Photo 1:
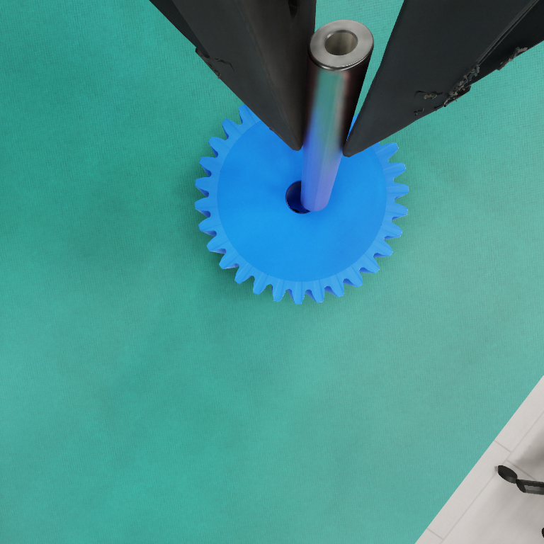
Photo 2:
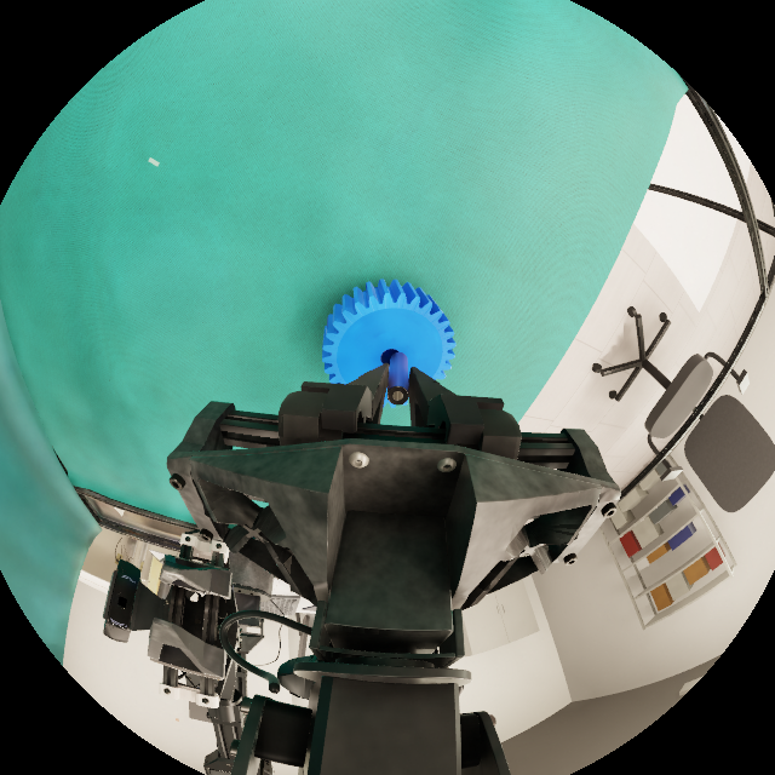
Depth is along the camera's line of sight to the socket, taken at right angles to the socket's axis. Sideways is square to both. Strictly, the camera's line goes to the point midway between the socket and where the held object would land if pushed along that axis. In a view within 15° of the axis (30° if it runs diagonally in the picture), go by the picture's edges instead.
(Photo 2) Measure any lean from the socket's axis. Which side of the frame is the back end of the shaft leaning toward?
Left
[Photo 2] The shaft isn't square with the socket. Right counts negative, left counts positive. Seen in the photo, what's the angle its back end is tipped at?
7°
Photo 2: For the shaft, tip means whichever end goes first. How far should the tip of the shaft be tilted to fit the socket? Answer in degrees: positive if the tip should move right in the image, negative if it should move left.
-7°
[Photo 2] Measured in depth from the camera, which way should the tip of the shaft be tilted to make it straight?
Toward the camera
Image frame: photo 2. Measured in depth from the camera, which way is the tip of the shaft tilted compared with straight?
Away from the camera
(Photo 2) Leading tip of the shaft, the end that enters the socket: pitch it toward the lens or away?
Toward the lens
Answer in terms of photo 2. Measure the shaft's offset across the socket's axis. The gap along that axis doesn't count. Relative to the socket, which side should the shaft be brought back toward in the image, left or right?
Left
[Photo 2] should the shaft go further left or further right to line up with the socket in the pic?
further left
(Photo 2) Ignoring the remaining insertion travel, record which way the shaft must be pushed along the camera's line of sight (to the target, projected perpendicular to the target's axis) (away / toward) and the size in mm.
Toward, 2 mm
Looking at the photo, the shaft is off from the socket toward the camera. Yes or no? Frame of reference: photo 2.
No
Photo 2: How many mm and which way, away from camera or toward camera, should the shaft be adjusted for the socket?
2 mm toward the camera.
